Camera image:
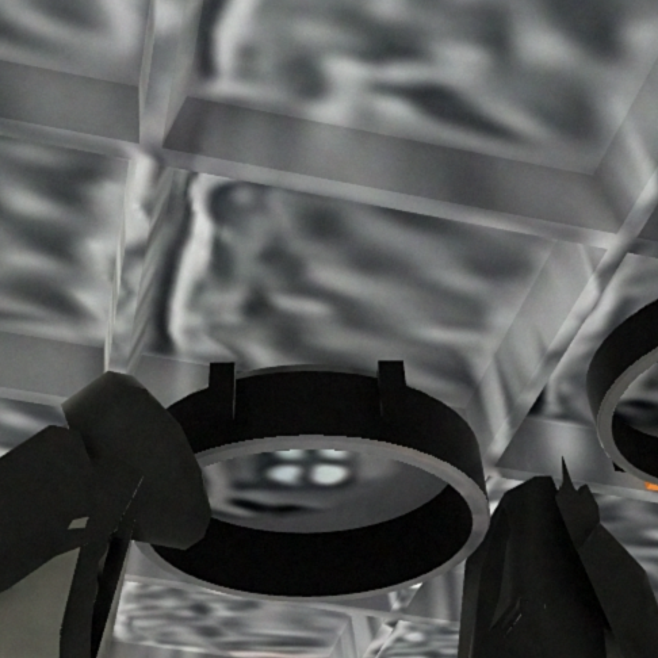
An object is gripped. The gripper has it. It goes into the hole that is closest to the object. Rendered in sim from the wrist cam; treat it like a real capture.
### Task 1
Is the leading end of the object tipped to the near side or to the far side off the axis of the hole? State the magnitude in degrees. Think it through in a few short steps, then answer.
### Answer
If it were straight, the object would be seen about 55° from end-on
It's seen about 61° from end-on
Its back end leans 61 - 55 = 6° to the far side, so its leading end points to the near side
Final answer: 6° to the near side

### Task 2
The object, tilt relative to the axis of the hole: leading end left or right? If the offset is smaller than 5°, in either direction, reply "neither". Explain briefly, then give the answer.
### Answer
Leading end at (305, 448)
10 mm back along its center line: (307, 517)
If it were straight, that would be at (304, 513)
The difference has a component of 2.8 px right
At about 7.64 px/mm, that's 2.8 / 7.64 = 0.4 mm
Its back end leans asin(0.4 / 10) = 2° that way, so its leading end points left
Final answer: neither

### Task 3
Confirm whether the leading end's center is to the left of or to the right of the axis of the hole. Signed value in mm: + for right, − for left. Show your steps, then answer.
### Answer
Leading end at (305, 448), hole at (340, 334)
Gap along the axis ≈ 23.9 mm
Pushed straight in, it lands at (308, 321)
Its miss has a component of 32.7 px left
Scale that way ≈ 6.26 px/mm
Offset = 32.7 / 6.26 = 5.2 mm
Final answer: -5.2

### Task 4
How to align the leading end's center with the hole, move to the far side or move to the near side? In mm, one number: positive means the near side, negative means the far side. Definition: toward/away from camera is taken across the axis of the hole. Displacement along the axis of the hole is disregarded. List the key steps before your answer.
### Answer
Leading end at (305, 448), hole at (340, 334)
Gap along the axis ≈ 23.9 mm
Pushed straight in, it lands at (308, 321)
Its miss has a component of 13.0 px to the near side
Scale that way ≈ 4.26 px/mm
Offset = 13.0 / 4.26 = 3.1 mm
Final answer: -3.1
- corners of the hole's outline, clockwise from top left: (158, 164), (608, 248), (479, 463), (119, 405)
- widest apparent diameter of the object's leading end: 319 px
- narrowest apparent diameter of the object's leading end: 163 px
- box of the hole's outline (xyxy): [119, 164, 608, 463]
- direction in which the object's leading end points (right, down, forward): [0.00, -0.71, 0.71]
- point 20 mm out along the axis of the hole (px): (342, 439)
